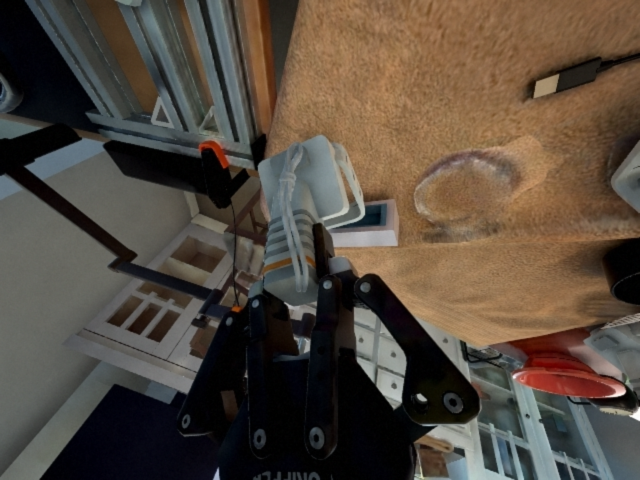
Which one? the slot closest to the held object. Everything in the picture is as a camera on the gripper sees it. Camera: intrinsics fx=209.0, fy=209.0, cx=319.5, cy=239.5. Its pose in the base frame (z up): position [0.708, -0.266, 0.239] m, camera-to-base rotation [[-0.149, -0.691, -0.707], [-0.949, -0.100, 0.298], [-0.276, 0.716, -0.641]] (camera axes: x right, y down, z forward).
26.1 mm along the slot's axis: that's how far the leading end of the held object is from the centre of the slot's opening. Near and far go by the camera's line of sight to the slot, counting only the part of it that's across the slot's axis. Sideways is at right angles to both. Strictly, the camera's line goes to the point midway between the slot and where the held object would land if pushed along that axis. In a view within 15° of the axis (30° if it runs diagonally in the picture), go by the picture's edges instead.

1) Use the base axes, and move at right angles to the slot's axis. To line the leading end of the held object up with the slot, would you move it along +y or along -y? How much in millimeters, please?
-y, 6.1 mm

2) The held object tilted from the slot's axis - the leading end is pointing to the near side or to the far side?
near side

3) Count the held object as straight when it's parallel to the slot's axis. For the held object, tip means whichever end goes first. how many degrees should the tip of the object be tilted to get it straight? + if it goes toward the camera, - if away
-6.5°

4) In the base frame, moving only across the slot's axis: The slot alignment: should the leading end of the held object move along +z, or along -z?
-z

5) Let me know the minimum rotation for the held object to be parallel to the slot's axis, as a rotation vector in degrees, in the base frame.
[2, -6, -2]

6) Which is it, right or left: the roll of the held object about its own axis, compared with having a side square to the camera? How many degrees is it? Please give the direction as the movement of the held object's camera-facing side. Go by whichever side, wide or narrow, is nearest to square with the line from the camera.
left, 21.1°

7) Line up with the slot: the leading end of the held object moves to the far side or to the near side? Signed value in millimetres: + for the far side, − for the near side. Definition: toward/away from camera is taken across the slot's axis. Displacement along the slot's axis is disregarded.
12.5

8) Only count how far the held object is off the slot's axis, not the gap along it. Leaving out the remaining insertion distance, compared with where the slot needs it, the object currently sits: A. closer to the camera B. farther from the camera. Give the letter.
A

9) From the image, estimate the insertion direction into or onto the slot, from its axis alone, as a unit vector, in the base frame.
[-0.94, -0.20, -0.28]

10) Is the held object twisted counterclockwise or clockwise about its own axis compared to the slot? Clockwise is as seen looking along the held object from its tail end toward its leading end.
counterclockwise

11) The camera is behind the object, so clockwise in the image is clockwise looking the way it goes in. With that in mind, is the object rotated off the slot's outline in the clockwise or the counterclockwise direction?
It's rotated off in the counterclockwise direction.

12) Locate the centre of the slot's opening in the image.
(348, 217)

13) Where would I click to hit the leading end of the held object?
(333, 219)

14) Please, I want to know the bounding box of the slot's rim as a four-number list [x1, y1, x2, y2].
[318, 205, 381, 228]

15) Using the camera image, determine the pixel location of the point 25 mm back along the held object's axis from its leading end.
(323, 204)

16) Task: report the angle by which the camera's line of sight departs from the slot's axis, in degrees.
38.9°

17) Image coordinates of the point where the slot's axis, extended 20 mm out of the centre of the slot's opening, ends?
(343, 207)

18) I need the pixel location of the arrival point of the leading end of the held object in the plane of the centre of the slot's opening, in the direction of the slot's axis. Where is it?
(340, 231)

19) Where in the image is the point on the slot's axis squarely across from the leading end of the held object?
(341, 204)
